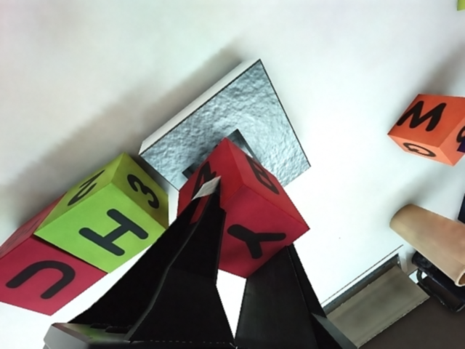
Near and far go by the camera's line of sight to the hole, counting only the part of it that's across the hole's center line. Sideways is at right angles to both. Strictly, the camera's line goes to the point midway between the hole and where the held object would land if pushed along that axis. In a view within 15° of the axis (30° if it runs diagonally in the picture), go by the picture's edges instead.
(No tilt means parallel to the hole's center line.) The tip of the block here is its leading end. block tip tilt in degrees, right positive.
8
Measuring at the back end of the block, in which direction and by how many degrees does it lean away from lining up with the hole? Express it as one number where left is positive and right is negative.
+8°
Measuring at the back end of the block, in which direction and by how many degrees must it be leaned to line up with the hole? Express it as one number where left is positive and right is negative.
-8°
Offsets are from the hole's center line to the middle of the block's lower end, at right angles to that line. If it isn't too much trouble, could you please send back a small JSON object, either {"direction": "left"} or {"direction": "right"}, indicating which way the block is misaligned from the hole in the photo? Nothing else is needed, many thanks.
{"direction": "left"}
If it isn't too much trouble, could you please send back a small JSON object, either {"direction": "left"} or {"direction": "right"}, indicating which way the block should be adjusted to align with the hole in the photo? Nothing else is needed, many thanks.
{"direction": "right"}
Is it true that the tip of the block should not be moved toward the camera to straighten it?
Yes
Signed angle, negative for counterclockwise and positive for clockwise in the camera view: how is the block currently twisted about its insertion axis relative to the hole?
-15°
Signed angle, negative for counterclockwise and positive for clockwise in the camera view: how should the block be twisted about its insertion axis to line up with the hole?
15°
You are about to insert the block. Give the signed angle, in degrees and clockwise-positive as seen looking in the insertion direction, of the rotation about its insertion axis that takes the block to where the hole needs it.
+15°
